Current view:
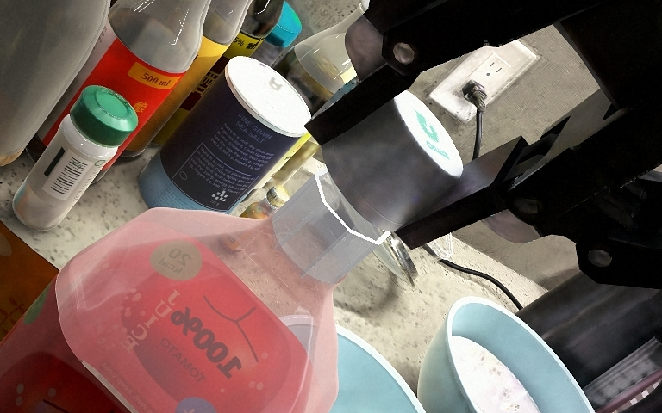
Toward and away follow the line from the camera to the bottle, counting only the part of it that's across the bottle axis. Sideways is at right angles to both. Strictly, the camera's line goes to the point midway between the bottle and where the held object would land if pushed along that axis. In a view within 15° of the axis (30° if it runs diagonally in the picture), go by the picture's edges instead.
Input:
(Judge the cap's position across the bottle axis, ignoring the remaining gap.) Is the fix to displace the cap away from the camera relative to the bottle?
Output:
No
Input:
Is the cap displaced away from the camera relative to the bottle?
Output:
Yes
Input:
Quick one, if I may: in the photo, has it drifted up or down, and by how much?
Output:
Up, 3 mm
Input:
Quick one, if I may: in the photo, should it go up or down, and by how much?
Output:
Down, 3 mm
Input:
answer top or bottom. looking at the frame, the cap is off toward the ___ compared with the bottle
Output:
top
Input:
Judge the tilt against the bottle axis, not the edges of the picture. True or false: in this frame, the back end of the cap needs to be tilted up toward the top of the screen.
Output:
True
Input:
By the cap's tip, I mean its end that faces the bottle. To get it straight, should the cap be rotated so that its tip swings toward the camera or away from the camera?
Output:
Away from the camera
